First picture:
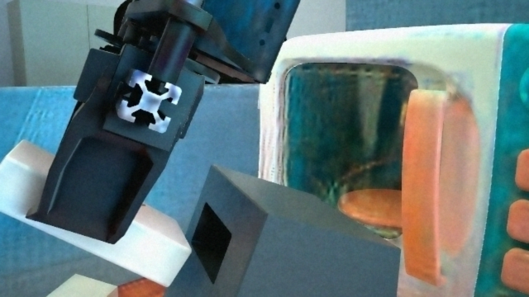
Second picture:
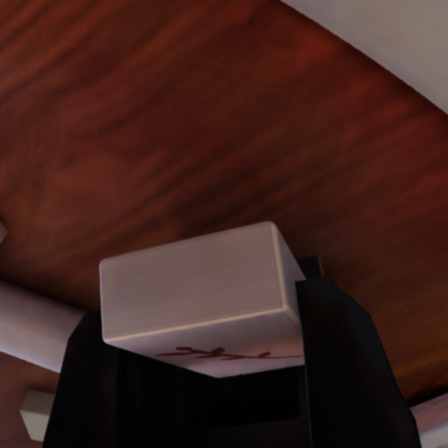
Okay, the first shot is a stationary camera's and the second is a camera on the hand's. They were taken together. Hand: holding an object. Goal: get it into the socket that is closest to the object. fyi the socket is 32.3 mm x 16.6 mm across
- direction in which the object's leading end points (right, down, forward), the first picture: [0.76, 0.52, 0.40]
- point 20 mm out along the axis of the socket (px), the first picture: (151, 226)
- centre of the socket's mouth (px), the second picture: (238, 395)
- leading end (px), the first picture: (173, 251)
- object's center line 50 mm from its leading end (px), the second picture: (205, 297)
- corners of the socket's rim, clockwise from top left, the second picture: (182, 373), (295, 357), (300, 417), (181, 430)
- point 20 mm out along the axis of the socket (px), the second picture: (212, 369)
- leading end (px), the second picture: (268, 342)
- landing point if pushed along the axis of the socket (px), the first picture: (191, 255)

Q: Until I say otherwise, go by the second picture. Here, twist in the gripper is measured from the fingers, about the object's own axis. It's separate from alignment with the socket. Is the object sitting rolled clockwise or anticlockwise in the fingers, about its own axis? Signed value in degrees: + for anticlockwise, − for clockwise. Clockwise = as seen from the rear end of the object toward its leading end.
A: 1
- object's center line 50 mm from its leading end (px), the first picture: (35, 182)
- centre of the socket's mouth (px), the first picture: (209, 239)

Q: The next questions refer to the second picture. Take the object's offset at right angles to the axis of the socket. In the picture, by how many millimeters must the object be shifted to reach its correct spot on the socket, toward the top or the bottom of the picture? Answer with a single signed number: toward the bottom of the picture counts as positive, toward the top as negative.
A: +10.9 mm

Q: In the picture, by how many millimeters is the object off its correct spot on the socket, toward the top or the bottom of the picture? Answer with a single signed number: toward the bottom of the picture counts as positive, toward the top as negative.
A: -10.9 mm

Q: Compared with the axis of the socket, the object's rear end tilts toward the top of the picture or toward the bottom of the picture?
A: down
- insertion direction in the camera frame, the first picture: [0.86, 0.29, 0.42]

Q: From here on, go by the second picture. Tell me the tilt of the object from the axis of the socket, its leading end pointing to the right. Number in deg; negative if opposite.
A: -1
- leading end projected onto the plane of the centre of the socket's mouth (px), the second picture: (275, 352)
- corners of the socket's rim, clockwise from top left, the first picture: (205, 201), (232, 234), (213, 285), (190, 242)
